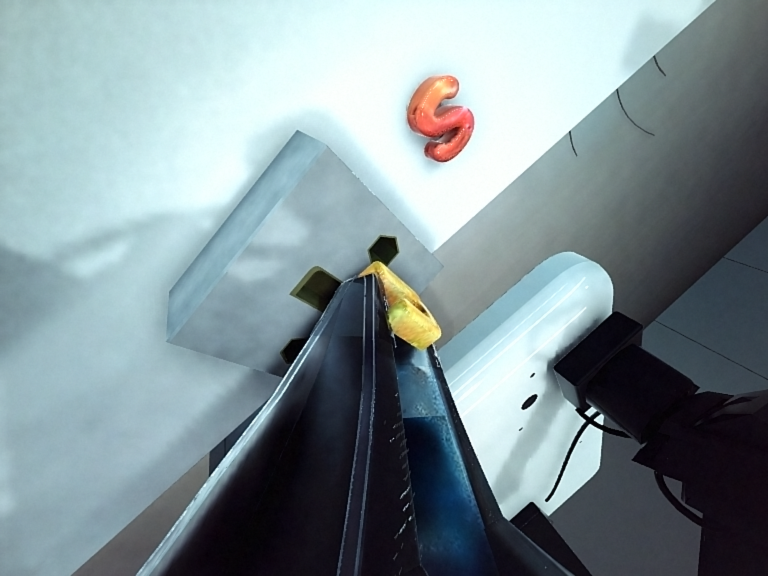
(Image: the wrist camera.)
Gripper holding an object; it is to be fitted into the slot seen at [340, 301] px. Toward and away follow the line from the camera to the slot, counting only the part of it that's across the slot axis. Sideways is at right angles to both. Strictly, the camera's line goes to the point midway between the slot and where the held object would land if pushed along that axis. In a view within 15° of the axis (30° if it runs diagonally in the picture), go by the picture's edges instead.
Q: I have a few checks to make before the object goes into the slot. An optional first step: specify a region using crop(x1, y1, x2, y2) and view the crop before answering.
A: crop(240, 120, 500, 380)
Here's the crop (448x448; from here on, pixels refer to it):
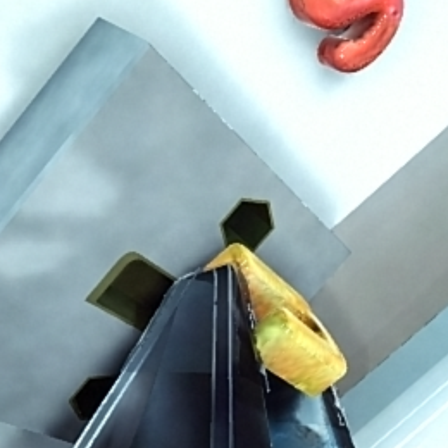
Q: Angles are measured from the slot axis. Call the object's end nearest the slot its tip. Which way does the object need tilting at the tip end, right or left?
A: Left
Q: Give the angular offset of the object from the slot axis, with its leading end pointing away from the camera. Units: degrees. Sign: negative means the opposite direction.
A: -6.9
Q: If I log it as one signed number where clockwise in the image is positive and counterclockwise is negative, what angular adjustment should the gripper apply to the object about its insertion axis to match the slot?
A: -2.2°
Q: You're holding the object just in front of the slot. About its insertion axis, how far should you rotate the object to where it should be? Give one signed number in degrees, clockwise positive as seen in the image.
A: -2.2°
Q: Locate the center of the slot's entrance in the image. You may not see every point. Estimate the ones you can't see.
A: [172, 313]
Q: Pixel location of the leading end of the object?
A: [255, 280]
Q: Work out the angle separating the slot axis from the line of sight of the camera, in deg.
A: 39.9°
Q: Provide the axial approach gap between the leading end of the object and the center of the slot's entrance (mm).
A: 6.7 mm
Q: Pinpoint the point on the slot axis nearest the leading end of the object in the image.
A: [187, 334]
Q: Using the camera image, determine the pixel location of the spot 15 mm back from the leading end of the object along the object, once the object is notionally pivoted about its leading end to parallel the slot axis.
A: [302, 329]
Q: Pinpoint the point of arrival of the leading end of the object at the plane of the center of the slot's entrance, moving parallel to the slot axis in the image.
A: [237, 262]
